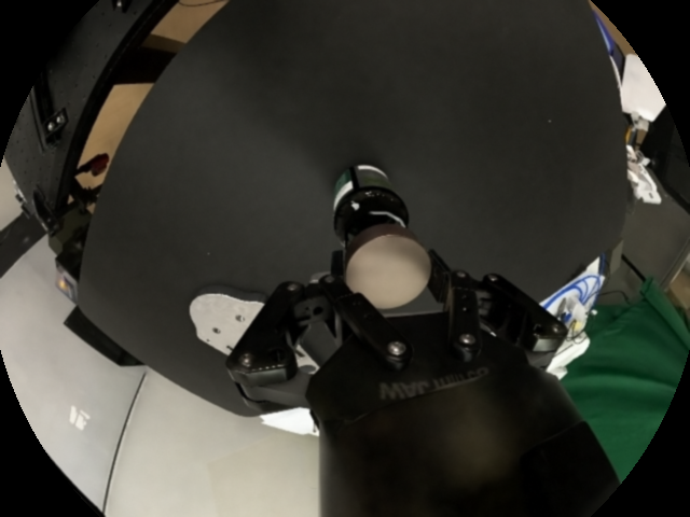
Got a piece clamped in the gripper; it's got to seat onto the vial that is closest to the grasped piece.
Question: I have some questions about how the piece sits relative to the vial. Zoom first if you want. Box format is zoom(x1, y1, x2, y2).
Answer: zoom(320, 190, 450, 320)
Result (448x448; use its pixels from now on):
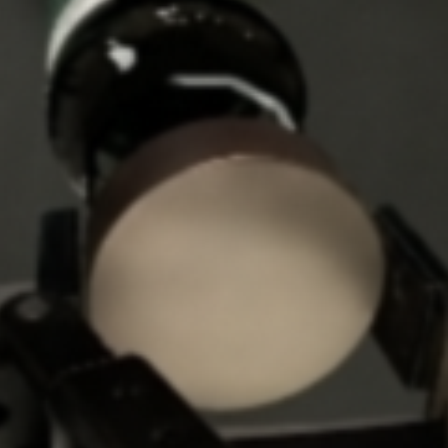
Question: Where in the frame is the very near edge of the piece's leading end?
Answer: (189, 122)
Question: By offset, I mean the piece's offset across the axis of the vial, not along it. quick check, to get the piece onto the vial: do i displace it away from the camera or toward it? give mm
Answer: toward the camera, 3 mm
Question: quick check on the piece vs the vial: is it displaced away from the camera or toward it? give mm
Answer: away from the camera, 3 mm
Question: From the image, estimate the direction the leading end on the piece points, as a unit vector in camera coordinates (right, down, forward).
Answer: [-0.03, -0.50, 0.86]
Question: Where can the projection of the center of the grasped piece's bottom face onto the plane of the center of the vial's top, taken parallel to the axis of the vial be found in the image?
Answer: (207, 187)
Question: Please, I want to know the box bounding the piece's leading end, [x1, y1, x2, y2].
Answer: [83, 116, 356, 354]
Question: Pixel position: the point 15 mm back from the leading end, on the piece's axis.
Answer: (237, 287)
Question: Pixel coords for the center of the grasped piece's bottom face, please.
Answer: (223, 245)
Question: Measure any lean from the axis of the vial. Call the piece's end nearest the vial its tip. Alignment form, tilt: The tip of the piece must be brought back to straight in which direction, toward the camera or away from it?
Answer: The tip must be brought back 5° toward the camera.
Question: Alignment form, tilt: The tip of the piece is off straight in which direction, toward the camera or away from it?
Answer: The tip is off straight by 5° away from the camera.
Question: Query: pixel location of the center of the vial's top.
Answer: (196, 176)
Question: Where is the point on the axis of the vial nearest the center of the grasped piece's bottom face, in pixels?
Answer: (211, 233)
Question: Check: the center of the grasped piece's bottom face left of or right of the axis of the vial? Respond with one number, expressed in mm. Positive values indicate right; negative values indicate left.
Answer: 2
